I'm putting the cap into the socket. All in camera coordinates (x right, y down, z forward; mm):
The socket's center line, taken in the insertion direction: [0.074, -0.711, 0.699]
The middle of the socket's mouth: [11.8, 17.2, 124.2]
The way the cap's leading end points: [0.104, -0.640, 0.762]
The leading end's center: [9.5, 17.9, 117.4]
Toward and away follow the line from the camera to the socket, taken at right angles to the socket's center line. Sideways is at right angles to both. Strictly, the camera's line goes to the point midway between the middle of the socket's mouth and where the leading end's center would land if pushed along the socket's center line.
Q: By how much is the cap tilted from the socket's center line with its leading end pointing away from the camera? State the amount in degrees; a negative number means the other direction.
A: 6

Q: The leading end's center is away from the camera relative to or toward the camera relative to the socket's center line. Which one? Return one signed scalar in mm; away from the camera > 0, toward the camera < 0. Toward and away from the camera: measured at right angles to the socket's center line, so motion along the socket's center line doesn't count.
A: -4

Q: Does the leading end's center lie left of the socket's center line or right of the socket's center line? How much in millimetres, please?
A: Left, 2 mm

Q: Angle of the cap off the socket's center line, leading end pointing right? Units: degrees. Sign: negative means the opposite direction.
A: 1
